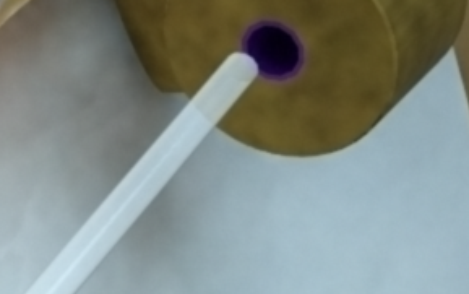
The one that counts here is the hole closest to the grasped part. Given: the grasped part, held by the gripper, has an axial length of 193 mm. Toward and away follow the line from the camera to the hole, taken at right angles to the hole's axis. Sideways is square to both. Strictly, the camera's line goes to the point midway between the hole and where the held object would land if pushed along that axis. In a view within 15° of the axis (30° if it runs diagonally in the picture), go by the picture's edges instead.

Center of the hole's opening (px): x=272, y=50
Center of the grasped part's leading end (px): x=241, y=67
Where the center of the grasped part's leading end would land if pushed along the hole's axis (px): x=259, y=51
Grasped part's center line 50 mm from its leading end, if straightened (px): x=78, y=212
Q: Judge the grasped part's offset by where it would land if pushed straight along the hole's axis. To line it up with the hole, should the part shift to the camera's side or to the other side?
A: the camera's side
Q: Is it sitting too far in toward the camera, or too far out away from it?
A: Too far out away from it
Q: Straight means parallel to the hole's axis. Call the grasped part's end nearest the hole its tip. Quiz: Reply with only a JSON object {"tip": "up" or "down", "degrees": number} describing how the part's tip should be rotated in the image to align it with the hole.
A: {"tip": "down", "degrees": 6}
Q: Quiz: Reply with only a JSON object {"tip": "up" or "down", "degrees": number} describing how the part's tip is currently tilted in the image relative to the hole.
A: {"tip": "up", "degrees": 6}
